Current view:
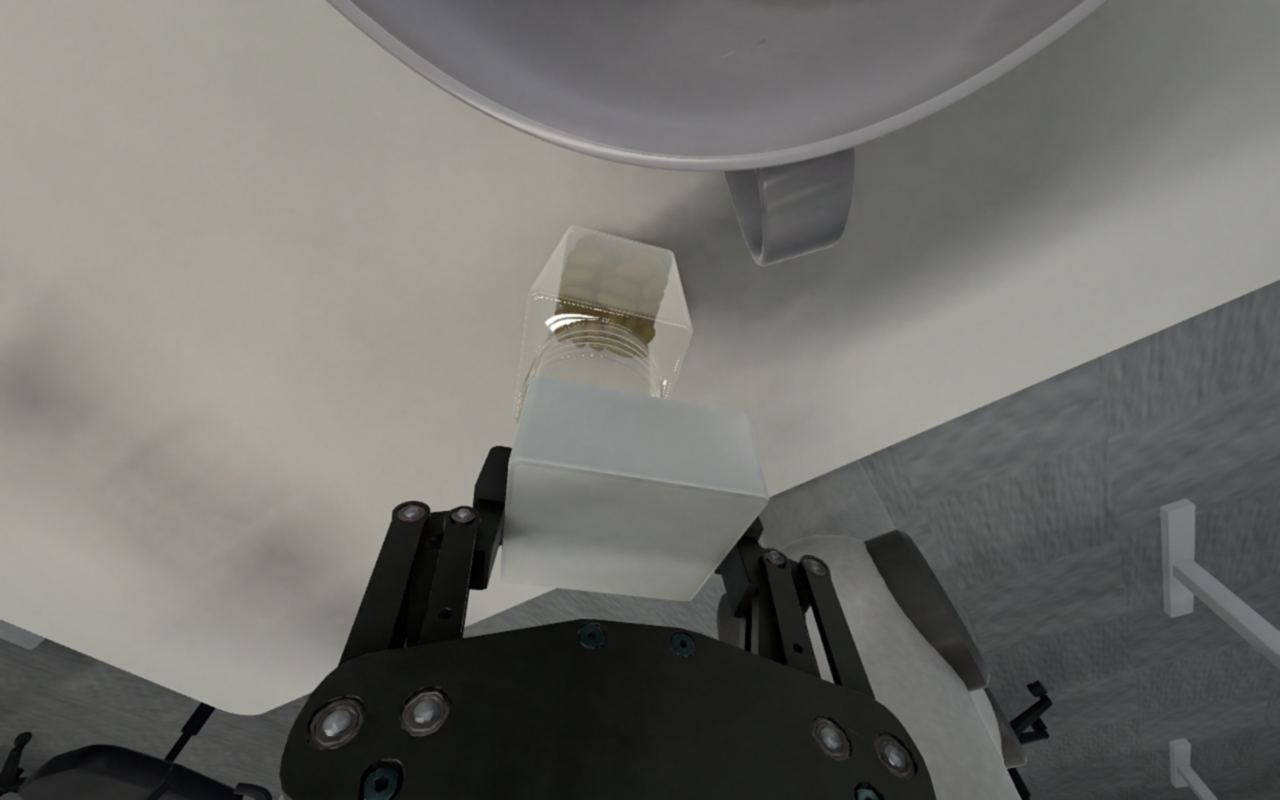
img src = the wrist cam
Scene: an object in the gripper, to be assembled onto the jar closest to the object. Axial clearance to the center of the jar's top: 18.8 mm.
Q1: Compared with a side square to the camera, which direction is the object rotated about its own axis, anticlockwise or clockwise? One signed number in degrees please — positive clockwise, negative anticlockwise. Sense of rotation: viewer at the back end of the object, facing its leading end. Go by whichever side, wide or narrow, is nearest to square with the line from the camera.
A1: +11
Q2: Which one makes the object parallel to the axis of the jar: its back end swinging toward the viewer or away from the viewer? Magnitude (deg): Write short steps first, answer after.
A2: If it were straight, the object would be seen about 41° from end-on
It's seen about 52° from end-on
Its back end leans 52 - 41 = 11° away from the viewer, so its leading end points toward the viewer
Final answer: 11° toward
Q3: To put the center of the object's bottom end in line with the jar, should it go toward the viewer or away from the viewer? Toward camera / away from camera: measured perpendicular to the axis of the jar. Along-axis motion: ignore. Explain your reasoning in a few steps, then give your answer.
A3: Leading end at (621, 464), jar at (591, 416)
Gap along the axis ≈ 18.8 mm
Pushed straight on, it lands at (623, 426)
Its miss has a component of 6.2 px away from the viewer
Scale that way ≈ 2.5 px/mm
Offset = 6.2 / 2.5 = 2.5 mm
Final answer: Toward
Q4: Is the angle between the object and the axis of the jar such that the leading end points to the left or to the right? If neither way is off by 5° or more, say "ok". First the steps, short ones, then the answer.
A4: Leading end at (621, 464)
20 mm back along its center line: (619, 525)
If it were straight, that would be at (618, 516)
The difference has a component of 2.0 px to the right
At about 3.89 px/mm, that's 2.0 / 3.89 = 0.5 mm
Its back end leans asin(0.5 / 20) = 1° that way, so its leading end points to the left
Final answer: ok
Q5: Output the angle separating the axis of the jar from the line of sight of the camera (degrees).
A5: 36
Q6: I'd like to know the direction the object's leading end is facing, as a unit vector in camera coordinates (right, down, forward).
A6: [0.00, -0.69, 0.72]
